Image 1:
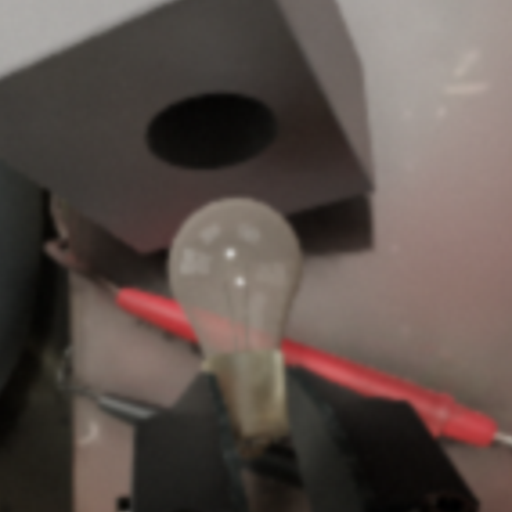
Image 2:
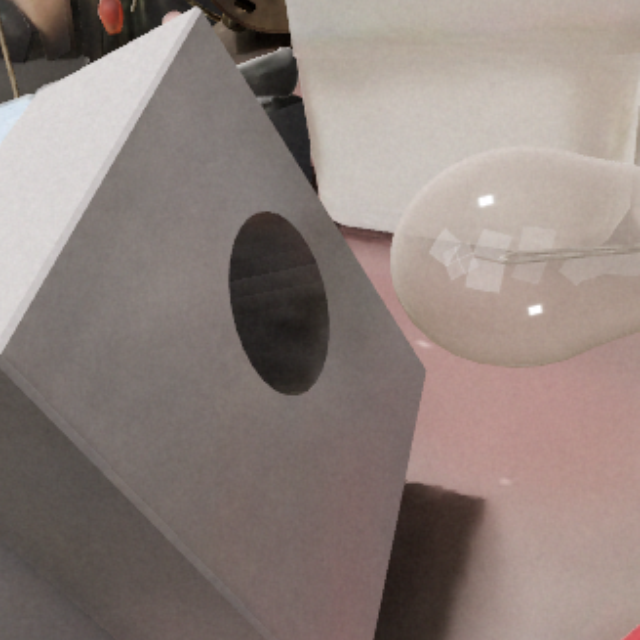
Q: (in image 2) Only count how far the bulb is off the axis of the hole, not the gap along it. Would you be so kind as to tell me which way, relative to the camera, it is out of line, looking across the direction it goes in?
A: Away from the camera
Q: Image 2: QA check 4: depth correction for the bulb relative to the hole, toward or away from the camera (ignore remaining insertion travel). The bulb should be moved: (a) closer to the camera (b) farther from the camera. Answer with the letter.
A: a
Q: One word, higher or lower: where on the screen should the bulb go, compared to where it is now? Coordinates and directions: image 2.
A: lower
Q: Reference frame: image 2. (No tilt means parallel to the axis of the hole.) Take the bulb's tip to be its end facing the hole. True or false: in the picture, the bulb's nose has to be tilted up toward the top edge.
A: False
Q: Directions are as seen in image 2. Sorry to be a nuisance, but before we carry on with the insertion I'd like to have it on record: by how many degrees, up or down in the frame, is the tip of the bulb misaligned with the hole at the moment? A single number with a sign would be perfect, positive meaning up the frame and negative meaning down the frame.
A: +7°
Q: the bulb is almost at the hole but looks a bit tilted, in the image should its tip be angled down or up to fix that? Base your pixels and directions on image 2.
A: its tip should be angled down.
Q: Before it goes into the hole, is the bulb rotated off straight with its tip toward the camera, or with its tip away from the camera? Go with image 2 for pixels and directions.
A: It's rotated with its tip toward the camera.
